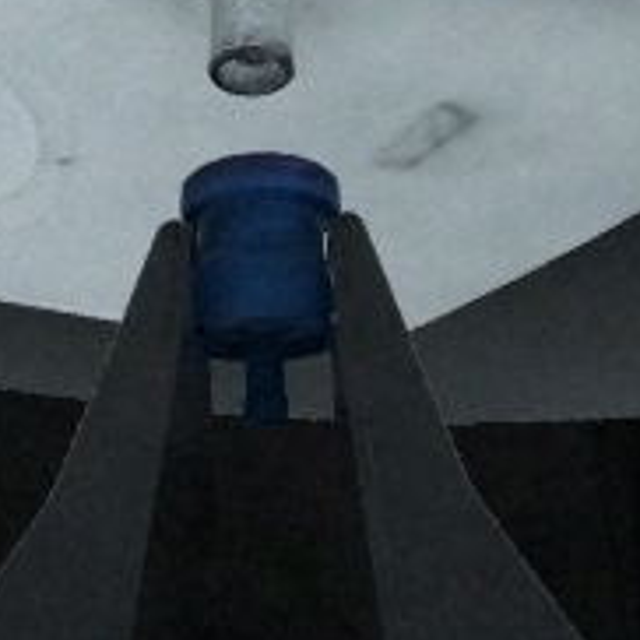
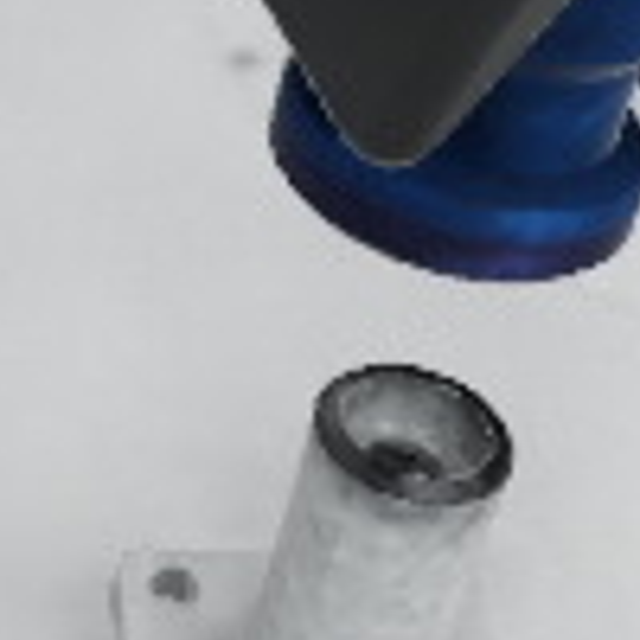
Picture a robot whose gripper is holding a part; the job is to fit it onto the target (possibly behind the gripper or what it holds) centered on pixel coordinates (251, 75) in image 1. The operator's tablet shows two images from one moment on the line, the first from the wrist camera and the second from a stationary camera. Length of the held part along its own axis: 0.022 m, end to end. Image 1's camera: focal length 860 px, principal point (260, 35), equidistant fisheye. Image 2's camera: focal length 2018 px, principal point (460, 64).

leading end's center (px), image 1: (259, 187)
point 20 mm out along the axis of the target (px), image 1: (251, 271)
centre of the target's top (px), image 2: (417, 424)
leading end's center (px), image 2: (450, 176)
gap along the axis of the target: 11.1 mm
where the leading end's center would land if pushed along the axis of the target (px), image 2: (378, 403)
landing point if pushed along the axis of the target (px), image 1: (259, 84)
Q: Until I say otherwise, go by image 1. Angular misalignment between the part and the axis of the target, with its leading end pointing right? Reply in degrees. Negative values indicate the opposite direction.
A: -1
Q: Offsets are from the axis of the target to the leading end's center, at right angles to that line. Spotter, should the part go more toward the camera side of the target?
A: Yes
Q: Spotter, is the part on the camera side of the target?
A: No
